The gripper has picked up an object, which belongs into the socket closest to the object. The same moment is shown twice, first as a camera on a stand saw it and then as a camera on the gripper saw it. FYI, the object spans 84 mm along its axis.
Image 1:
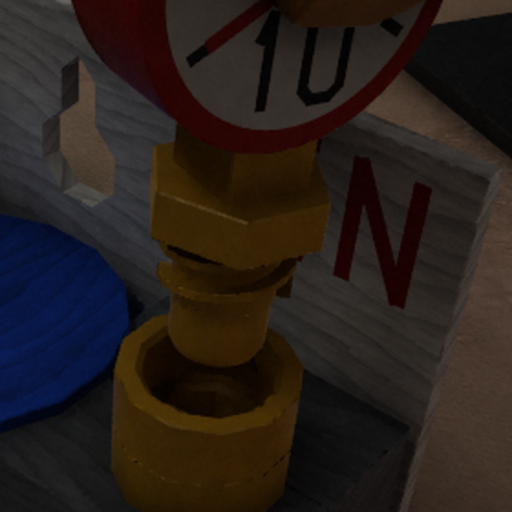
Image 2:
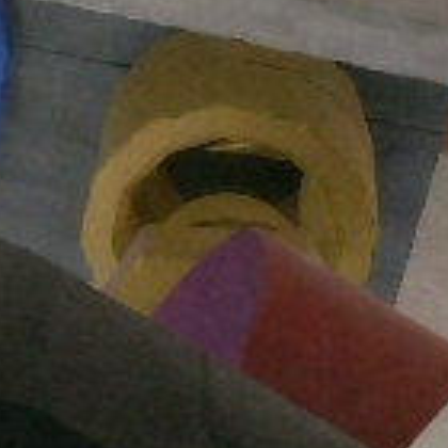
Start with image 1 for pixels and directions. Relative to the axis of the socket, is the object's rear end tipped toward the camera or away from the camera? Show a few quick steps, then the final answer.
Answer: Leading end at (214, 342)
50 mm back along its center line: (262, 27)
If it were straight, that would be at (246, 38)
The difference has a component of 14.2 px away from the camera
At about 3.45 px/mm, that's 14.2 / 3.45 = 4.1 mm
Its rear end leans asin(4.1 / 50) = 5° that way, so its leading end points toward the camera
Answer: away

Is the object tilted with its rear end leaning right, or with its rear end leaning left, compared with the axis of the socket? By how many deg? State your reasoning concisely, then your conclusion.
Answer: Leading end at (214, 342)
50 mm back along its center line: (262, 27)
If it were straight, that would be at (246, 38)
The difference has a component of 14.4 px right
At about 7.86 px/mm, that's 14.4 / 7.86 = 1.8 mm
Its rear end leans asin(1.8 / 50) = 2° that way, so its leading end points left
Answer: 2° right
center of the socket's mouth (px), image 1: (209, 366)
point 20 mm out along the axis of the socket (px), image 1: (220, 263)
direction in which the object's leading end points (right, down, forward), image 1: [-0.10, 0.80, 0.59]
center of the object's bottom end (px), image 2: (227, 257)
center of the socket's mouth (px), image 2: (227, 239)
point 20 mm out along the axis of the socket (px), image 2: (219, 341)
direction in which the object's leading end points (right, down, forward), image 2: [0.10, -0.36, 0.93]
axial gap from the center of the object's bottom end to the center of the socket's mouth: 4.7 mm
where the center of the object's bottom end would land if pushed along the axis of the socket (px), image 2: (229, 235)
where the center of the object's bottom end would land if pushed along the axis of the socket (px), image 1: (212, 365)
